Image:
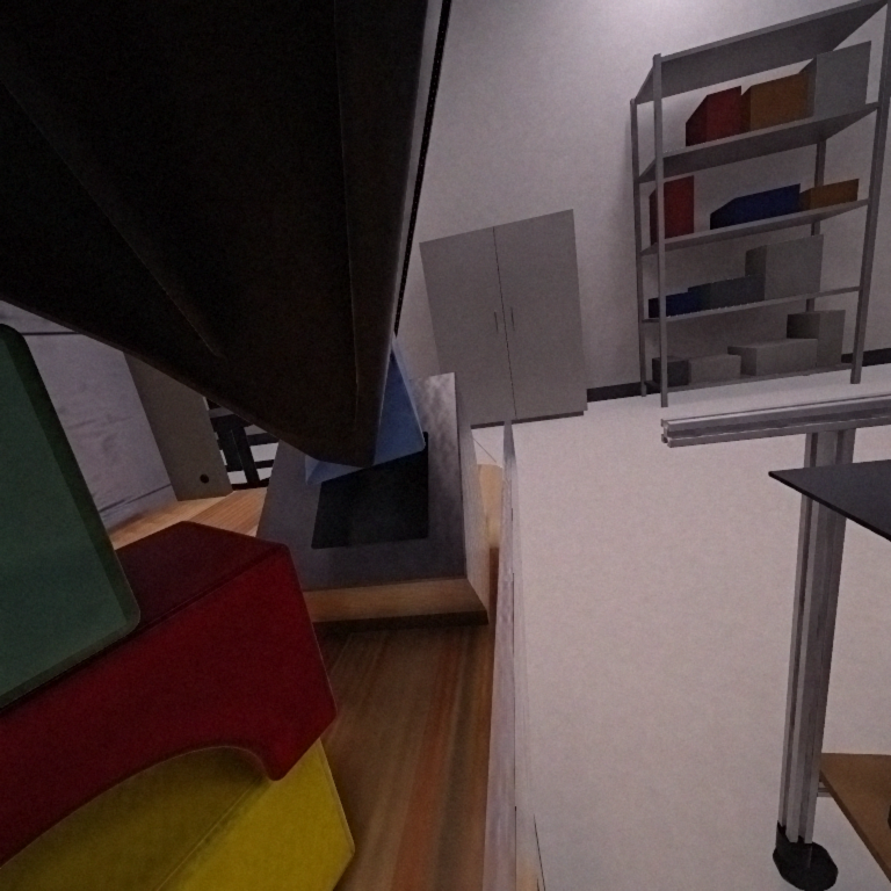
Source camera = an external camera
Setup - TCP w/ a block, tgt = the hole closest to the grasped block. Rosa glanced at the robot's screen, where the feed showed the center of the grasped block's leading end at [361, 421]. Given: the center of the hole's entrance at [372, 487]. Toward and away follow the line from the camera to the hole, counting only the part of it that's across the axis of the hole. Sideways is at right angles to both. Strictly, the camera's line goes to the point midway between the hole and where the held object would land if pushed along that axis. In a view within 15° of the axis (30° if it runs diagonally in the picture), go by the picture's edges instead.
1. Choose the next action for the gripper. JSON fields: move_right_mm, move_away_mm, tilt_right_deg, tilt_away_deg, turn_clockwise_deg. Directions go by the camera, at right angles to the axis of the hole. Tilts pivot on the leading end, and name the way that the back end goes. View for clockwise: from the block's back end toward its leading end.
{"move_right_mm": -7.0, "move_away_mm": -8.8, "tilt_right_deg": -2, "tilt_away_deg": -2, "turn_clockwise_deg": 12}
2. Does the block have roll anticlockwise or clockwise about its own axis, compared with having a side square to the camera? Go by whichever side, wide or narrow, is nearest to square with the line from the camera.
clockwise
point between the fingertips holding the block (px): [355, 409]
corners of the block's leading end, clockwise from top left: [306, 398], [405, 366], [427, 450], [307, 487]
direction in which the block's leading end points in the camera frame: [0.19, 0.58, 0.79]
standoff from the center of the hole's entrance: 0.0132 m
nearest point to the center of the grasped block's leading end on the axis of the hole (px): [352, 461]
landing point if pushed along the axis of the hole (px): [379, 450]
